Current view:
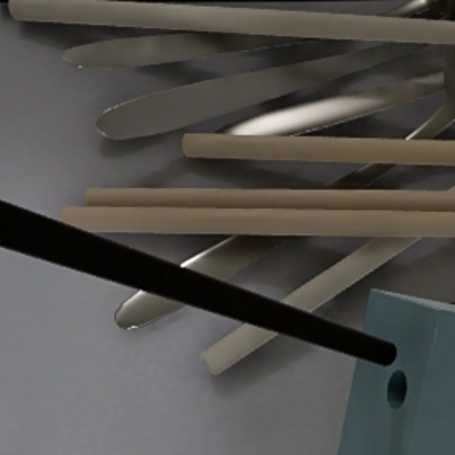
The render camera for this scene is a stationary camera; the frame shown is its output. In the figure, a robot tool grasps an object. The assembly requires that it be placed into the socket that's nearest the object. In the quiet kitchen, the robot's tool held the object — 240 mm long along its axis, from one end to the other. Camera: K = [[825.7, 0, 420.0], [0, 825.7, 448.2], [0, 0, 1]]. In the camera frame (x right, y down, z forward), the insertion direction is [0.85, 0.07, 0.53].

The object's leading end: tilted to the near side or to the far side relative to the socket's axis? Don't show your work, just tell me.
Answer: Far side
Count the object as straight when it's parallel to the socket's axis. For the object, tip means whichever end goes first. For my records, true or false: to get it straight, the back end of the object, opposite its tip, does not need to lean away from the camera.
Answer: False
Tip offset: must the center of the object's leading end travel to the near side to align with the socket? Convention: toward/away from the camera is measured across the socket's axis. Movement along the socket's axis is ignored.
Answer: No
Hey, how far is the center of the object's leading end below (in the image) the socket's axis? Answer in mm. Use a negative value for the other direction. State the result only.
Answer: -5.9
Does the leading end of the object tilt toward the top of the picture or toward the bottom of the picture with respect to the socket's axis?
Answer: Down
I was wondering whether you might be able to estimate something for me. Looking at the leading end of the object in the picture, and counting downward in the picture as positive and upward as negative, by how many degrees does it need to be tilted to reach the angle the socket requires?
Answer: -8°
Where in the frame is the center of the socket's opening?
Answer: [396, 389]
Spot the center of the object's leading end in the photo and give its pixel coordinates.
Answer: [391, 355]
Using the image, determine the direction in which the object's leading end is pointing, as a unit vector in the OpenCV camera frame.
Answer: [0.73, 0.18, 0.66]
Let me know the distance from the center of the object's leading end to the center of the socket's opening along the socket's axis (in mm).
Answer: 3.1
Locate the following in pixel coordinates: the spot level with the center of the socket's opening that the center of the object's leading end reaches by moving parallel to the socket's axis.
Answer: [406, 357]
